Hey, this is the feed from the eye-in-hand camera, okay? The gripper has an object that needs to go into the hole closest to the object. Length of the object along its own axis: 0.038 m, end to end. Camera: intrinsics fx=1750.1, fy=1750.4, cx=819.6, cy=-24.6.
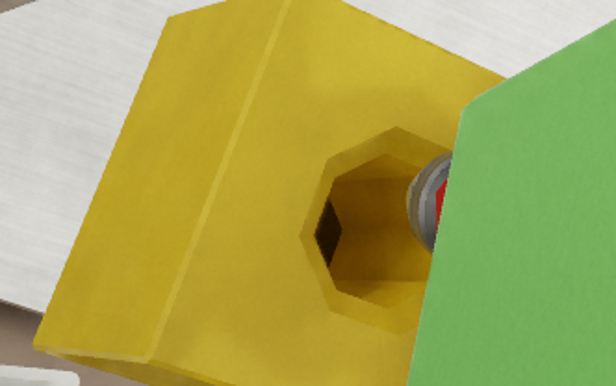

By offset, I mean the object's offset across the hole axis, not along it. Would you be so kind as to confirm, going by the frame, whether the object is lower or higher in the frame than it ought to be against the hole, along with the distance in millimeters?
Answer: Higher, 2 mm
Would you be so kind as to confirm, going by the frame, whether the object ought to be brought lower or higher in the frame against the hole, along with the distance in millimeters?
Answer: Lower, 2 mm
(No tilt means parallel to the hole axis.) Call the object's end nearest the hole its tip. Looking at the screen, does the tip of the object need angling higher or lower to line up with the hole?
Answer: Lower
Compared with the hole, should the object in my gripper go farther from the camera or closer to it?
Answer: It should go closer to the camera.
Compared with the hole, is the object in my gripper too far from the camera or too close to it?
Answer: It's too far from the camera.
